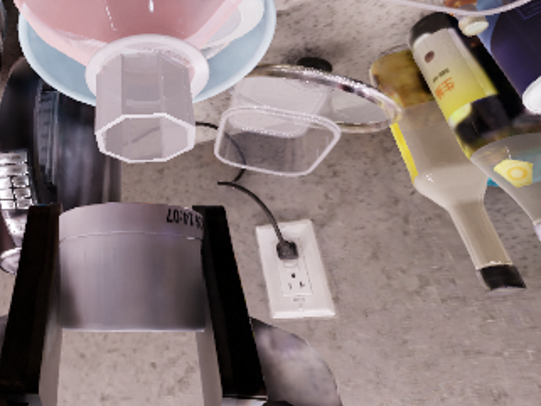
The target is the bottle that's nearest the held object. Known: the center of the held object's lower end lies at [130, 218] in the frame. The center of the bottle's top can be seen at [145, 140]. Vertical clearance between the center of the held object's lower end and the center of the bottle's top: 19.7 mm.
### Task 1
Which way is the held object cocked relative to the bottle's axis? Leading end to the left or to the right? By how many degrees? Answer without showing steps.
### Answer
0°

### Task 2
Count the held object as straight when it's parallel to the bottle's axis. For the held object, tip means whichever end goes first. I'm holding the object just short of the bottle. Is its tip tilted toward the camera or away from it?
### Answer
Toward the camera.

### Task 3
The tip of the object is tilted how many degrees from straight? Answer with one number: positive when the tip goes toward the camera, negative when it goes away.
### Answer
+8°

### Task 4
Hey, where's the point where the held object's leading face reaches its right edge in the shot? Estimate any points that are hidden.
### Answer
[203, 217]

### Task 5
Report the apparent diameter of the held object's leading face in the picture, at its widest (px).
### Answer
144 px

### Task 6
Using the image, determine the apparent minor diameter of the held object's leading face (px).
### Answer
30 px

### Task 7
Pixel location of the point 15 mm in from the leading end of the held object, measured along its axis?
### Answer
[132, 293]

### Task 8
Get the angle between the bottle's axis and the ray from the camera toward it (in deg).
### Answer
61°

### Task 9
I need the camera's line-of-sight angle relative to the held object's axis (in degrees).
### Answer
79°

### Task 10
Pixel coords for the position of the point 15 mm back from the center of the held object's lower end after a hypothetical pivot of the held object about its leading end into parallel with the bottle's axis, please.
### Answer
[132, 291]

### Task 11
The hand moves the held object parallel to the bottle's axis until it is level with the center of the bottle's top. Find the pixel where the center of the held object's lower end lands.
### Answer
[128, 140]

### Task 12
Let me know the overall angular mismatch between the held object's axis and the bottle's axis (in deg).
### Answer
8°
